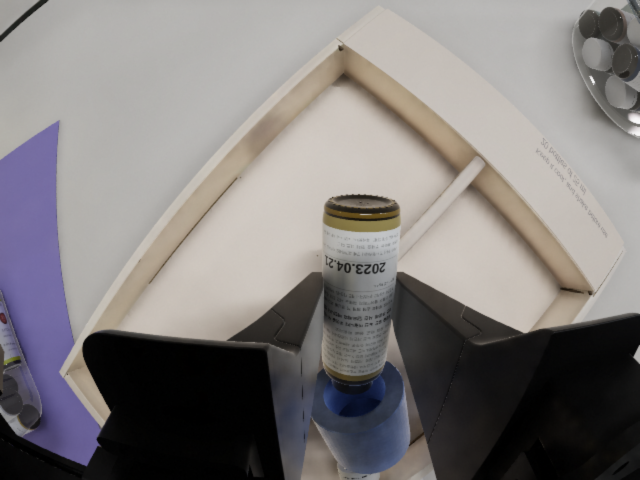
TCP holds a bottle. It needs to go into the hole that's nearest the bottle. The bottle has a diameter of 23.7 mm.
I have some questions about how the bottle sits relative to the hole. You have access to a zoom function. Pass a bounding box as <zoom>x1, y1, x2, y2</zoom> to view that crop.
<zoom>210, 150, 530, 470</zoom>
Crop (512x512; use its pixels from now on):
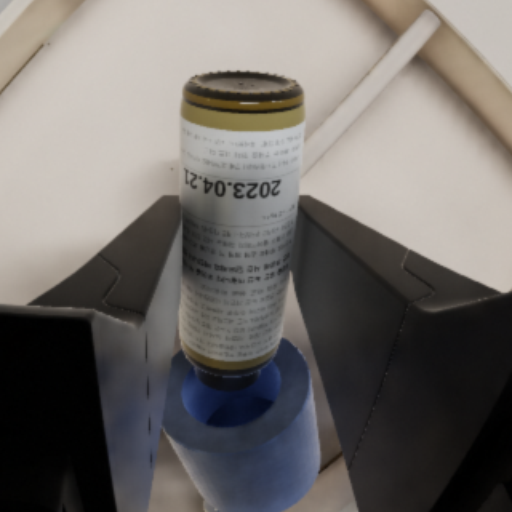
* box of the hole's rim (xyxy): [181, 347, 280, 427]
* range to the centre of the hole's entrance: 13.2 cm
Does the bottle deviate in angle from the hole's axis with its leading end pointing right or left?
left
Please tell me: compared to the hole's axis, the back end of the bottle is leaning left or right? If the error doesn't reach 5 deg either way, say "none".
right
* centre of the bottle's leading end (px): (227, 368)
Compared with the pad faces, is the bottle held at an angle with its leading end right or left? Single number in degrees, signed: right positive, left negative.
0
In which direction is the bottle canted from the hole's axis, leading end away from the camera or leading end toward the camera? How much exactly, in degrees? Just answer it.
6 deg toward
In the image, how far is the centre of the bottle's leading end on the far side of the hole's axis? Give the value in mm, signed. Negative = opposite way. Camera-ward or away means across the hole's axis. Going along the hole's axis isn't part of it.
+2.6
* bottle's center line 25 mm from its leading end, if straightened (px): (205, 299)
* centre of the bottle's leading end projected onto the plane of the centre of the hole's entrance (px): (230, 376)
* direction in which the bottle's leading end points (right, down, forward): [0.00, 0.95, 0.32]
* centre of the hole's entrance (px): (230, 385)
